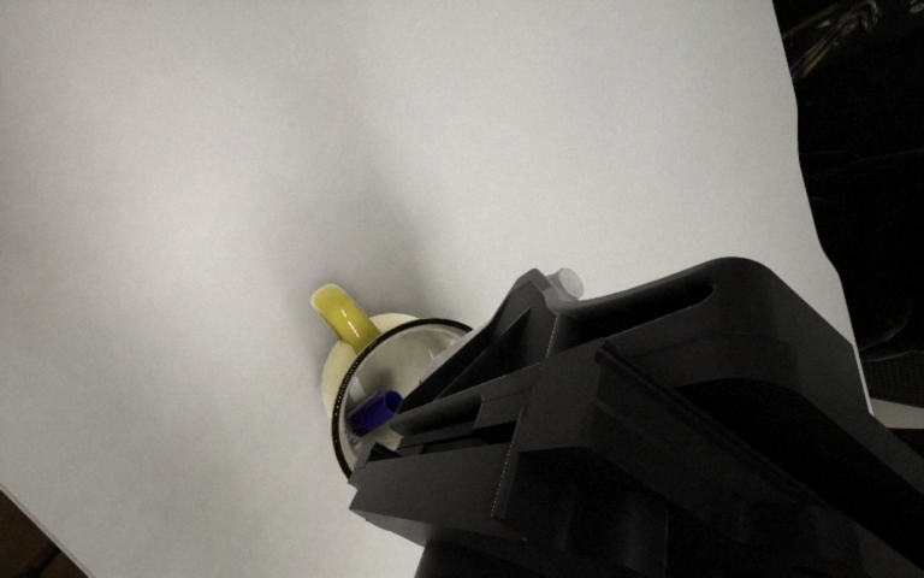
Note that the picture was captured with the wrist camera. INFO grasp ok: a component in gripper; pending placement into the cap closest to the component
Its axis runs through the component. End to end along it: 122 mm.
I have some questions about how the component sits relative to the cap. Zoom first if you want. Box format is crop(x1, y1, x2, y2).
crop(340, 320, 470, 450)
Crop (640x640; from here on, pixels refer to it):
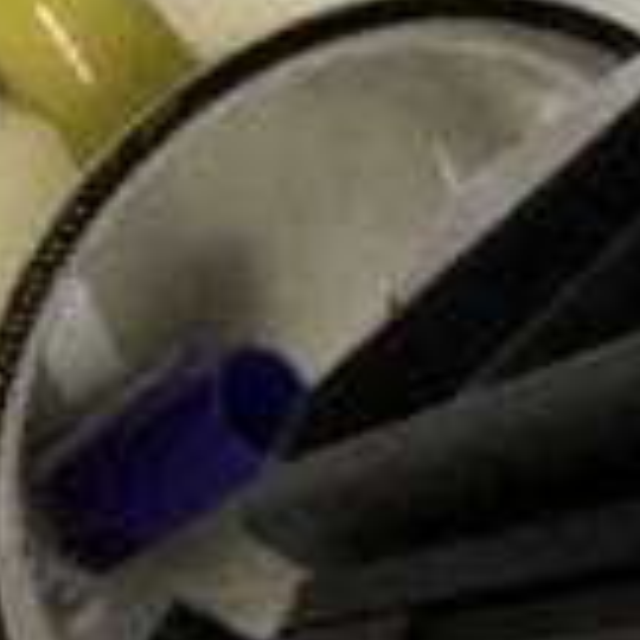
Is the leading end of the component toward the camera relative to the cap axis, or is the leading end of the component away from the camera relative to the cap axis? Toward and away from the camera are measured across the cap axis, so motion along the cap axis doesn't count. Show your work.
Leading end at (393, 316), cap at (265, 404)
Gap along the axis ≈ 22.8 mm
Pushed straight in, it lands at (279, 394)
Its miss has a component of 16.8 px away from the camera
Scale that way ≈ 6.13 px/mm
Offset = 16.8 / 6.13 = 2.7 mm
Answer: Away
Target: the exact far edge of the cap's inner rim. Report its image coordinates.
(298, 381)
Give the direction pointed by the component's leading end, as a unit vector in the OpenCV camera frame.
[-0.53, 0.48, 0.70]
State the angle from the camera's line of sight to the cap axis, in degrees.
43°
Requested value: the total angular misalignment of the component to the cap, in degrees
15°
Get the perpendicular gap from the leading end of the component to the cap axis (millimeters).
2.7 mm
